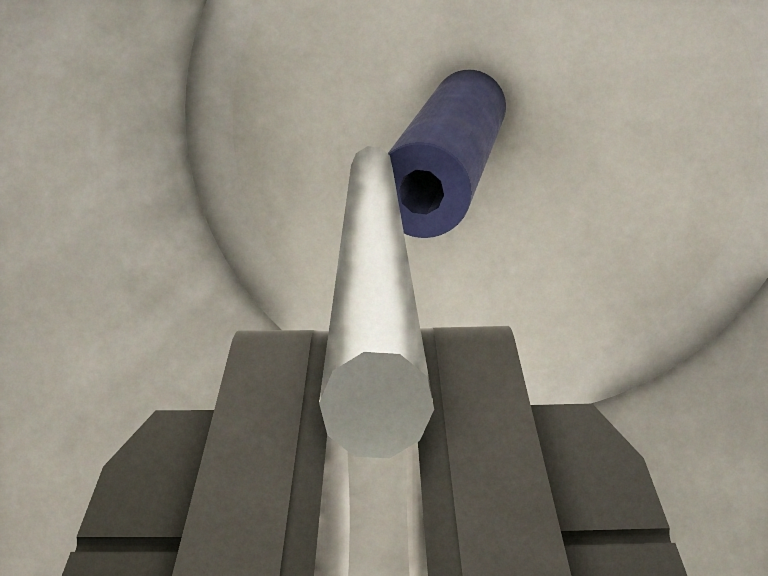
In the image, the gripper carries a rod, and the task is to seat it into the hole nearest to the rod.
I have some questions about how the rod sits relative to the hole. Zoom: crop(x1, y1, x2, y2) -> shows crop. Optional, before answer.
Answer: crop(240, 40, 500, 300)
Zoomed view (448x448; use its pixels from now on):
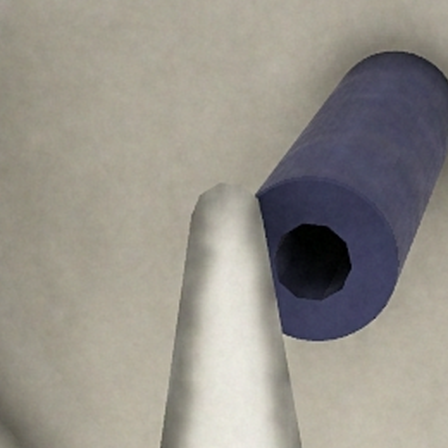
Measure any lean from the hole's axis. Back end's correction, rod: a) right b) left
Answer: b
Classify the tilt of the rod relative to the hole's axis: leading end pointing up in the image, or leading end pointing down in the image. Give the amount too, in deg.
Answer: 9° down
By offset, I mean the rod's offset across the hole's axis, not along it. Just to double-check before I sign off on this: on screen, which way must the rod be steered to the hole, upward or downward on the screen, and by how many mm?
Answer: Downward, 4.2 mm
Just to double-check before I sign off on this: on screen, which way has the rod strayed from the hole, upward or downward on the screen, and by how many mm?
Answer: Upward, 4.2 mm
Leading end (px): [227, 219]
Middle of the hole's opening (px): [312, 262]
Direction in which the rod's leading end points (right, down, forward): [-0.02, -0.28, 0.96]
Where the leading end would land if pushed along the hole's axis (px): [235, 208]
